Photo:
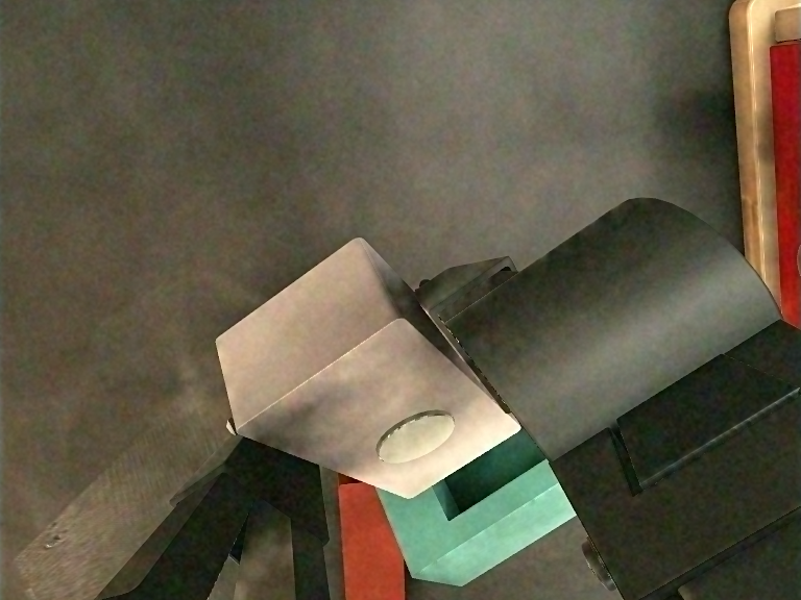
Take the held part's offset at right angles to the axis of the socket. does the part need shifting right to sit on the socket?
yes
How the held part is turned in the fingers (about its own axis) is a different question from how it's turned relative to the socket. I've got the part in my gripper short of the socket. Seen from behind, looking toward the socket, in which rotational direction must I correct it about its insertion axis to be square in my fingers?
Counter-clockwise
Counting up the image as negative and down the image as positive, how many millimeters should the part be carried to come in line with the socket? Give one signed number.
+1.5 mm
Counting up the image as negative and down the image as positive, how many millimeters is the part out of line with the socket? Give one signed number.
-1.5 mm
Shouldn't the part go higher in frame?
No
